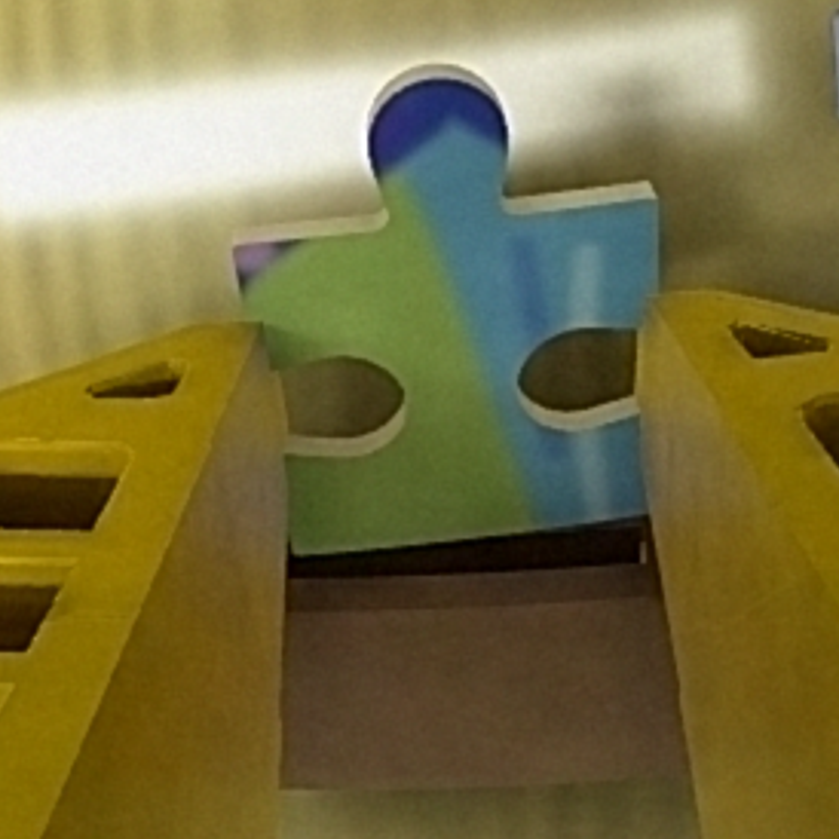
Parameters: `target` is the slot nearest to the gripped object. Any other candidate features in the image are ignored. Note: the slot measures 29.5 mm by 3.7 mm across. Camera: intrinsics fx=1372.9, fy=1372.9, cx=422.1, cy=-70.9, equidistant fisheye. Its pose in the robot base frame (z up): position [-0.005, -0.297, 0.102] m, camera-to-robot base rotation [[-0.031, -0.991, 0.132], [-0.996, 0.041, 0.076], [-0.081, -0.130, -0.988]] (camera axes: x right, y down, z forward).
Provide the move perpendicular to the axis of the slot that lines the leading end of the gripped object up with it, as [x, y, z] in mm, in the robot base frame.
[-0.1, 1.7, 0.1]
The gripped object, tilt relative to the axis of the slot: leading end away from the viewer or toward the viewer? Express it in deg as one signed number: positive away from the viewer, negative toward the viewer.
-5
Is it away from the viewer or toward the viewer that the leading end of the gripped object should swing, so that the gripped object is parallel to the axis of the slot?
Away
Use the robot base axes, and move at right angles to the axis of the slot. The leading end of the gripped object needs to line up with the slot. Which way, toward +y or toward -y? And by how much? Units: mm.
+y, 1.7 mm
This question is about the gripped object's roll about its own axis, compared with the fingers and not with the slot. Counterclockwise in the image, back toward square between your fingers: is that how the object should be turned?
No
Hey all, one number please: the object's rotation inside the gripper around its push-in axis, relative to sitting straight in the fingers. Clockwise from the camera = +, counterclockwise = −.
-3°
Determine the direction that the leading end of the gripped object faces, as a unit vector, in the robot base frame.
[-0.88, -0.02, -0.48]
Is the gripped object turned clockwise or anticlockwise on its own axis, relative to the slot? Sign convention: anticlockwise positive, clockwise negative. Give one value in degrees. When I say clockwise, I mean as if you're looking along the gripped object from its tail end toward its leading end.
6
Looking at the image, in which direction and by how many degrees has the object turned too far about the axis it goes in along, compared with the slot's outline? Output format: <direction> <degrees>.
counterclockwise 6
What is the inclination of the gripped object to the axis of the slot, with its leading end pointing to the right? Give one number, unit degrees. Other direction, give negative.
-1
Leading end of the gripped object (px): (474, 528)
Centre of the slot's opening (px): (455, 556)
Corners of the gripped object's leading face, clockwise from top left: (293, 537), (650, 494), (655, 512), (293, 556)
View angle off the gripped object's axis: 44°
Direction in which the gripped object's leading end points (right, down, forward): [0.09, 0.93, 0.35]
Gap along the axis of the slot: 3.3 mm
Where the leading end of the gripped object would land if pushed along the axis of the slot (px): (477, 553)
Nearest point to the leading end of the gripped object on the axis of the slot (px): (452, 530)
